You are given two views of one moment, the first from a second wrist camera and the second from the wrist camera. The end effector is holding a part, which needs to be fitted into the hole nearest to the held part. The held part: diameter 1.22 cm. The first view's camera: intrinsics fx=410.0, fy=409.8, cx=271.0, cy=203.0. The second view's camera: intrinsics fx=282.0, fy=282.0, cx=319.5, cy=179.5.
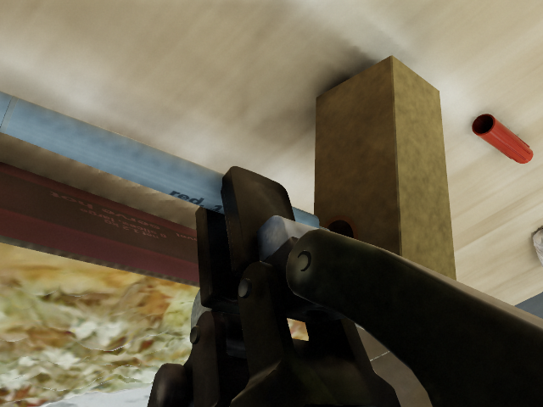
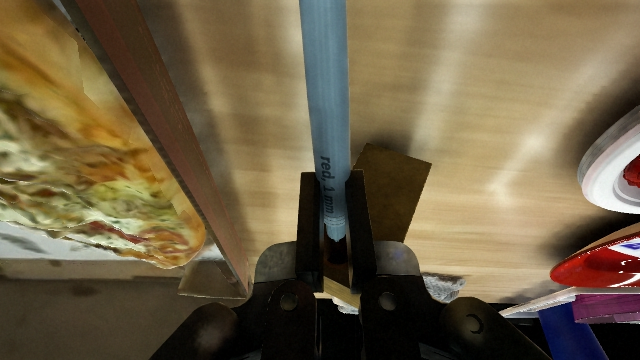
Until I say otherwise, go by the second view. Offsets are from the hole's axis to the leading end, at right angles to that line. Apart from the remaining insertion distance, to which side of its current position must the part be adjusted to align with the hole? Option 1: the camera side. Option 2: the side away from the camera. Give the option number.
1
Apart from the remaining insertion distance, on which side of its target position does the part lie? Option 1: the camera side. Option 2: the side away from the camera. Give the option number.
2
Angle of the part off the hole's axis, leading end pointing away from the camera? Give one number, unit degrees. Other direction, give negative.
-5
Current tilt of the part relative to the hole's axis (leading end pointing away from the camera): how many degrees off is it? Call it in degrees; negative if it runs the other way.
-5
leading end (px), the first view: [329, 233]
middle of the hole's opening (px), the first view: [337, 240]
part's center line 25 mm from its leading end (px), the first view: [277, 214]
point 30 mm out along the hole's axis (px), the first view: [275, 223]
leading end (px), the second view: [337, 240]
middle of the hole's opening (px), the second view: [337, 248]
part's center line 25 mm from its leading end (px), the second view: [335, 212]
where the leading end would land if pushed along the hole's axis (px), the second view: [337, 242]
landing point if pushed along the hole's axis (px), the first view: [334, 234]
